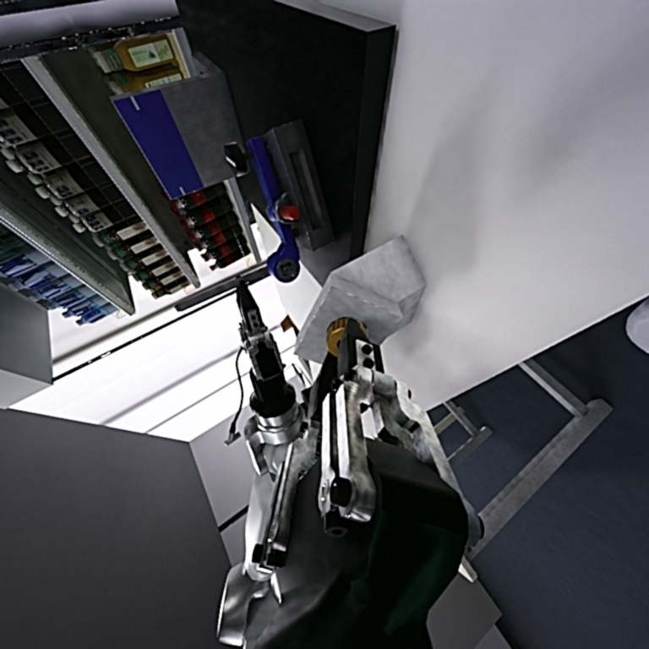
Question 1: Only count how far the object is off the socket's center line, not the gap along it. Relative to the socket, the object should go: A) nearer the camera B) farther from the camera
B
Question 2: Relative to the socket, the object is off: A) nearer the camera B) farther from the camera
A
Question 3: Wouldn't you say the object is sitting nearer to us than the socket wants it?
Yes
